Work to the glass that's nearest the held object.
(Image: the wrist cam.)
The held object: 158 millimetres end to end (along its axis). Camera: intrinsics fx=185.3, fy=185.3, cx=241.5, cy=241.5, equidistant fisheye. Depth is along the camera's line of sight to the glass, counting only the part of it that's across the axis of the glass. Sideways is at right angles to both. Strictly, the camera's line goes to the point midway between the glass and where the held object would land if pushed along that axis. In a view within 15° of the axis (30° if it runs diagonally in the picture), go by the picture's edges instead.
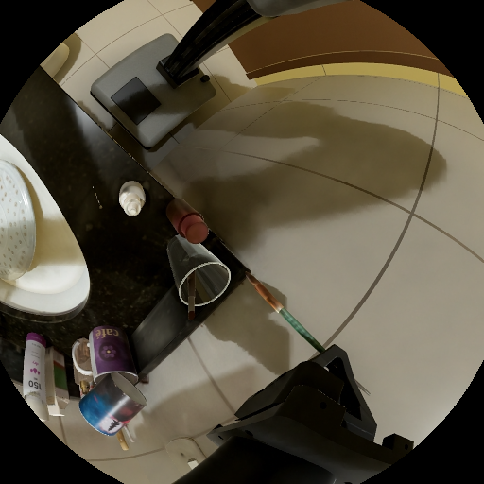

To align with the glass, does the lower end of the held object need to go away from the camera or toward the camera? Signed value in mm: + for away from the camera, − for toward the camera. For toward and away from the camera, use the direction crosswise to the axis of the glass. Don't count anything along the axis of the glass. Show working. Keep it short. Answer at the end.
Leading end at (245, 272), glass at (206, 286)
Gap along the axis ≈ 37.8 mm
Pushed straight in, it lands at (226, 252)
Its miss has a component of 14.2 px toward the camera
Scale that way ≈ 0.6 px/mm
Offset = 14.2 / 0.6 = 23.7 mm
So: 23.7

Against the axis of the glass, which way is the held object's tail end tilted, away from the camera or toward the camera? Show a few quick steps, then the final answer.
If it were straight, the held object would be seen about 54° from end-on
It's seen about 59° from end-on
Its tail end leans 59 - 54 = 5° away from the camera, so its leading end points toward the camera
So: away

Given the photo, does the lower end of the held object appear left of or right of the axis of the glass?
right

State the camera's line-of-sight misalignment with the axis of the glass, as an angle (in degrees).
49

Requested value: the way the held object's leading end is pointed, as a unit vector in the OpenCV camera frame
[-0.58, -0.53, 0.62]
